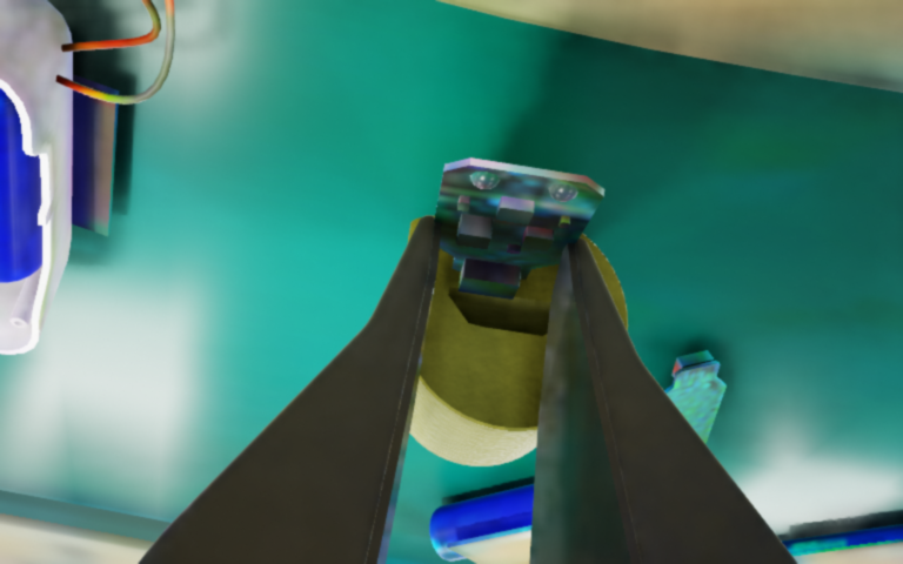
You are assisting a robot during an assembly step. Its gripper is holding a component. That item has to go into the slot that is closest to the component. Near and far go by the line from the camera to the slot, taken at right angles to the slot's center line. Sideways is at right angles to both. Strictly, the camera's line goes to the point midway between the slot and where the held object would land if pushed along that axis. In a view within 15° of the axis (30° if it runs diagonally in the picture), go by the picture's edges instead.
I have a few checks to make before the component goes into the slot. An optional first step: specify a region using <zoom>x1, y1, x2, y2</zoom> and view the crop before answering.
<zoom>300, 140, 650, 490</zoom>
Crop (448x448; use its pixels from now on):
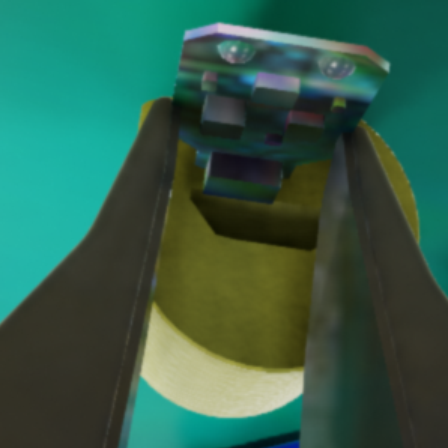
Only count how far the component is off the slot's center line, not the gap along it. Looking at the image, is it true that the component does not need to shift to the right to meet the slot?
No
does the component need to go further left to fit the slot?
no
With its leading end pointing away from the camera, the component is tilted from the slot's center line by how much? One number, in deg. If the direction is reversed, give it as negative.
-1
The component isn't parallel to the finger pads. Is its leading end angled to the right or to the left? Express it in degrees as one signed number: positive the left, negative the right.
0
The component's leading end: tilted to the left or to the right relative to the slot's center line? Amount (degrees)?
right, 1 deg
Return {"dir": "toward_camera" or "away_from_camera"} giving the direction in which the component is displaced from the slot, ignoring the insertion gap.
{"dir": "away_from_camera"}
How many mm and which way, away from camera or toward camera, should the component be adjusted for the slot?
2 mm toward the camera.
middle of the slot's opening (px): [275, 223]
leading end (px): [239, 183]
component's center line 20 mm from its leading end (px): [261, 128]
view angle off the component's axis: 19 deg
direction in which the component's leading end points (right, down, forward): [-0.09, 0.31, 0.95]
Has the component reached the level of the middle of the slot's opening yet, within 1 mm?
yes
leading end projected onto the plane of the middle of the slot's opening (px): [238, 185]
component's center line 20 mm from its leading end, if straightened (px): [262, 131]
